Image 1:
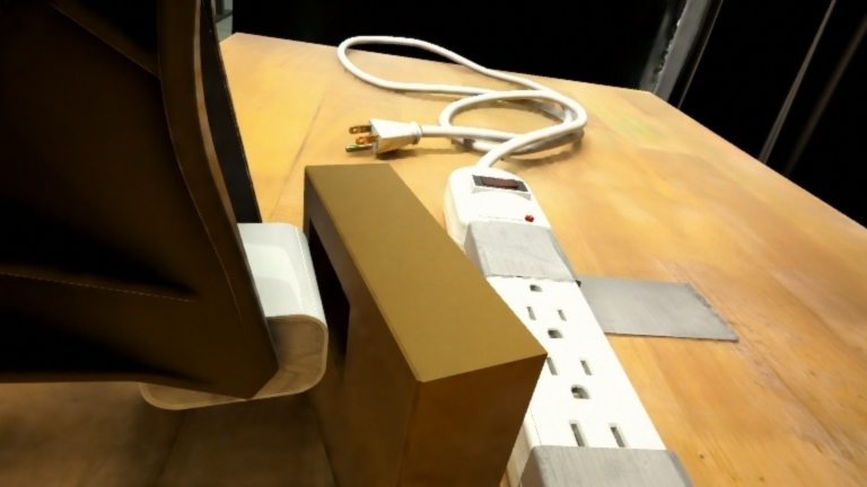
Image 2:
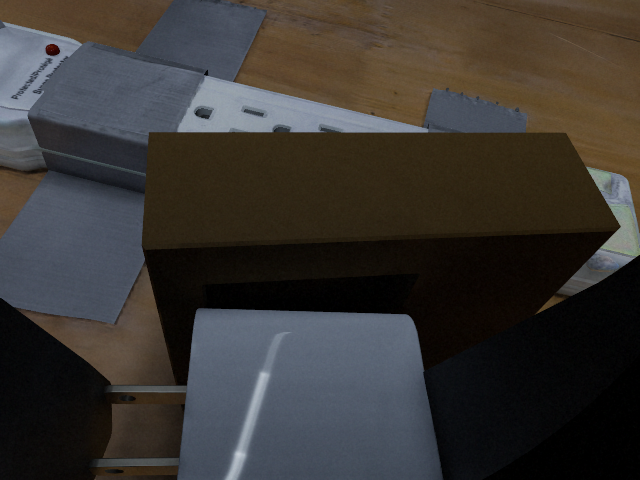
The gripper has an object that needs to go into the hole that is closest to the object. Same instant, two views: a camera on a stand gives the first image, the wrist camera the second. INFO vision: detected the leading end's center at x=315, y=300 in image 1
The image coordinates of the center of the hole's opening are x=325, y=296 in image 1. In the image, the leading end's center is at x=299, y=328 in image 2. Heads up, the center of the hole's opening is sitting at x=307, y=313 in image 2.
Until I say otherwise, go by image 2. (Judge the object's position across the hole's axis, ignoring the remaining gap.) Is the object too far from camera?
Yes
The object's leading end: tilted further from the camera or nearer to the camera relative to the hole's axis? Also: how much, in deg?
2 degrees further
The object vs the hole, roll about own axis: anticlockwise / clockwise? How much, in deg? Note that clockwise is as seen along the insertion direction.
1 degree clockwise
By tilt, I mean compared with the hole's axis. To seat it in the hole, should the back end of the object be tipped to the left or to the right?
right
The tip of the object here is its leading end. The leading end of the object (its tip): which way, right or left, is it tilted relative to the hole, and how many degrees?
Right, 5°
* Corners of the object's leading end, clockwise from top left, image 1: x=308, y=231, x=330, y=322, x=325, y=380, x=305, y=284
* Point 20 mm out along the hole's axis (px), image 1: x=249, y=307
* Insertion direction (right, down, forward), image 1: [0.90, -0.10, 0.43]
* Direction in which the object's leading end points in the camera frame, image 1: [0.93, -0.03, 0.36]
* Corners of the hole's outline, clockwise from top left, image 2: x=201, y=284, x=420, y=273, x=387, y=335, x=207, y=348
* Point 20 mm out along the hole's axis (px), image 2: x=320, y=407
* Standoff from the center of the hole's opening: 2.1 mm
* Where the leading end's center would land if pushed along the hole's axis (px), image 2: x=298, y=319
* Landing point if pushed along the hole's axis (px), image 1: x=323, y=299
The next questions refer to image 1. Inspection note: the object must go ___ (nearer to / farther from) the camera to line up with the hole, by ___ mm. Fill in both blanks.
Nearer to, 2.8 mm
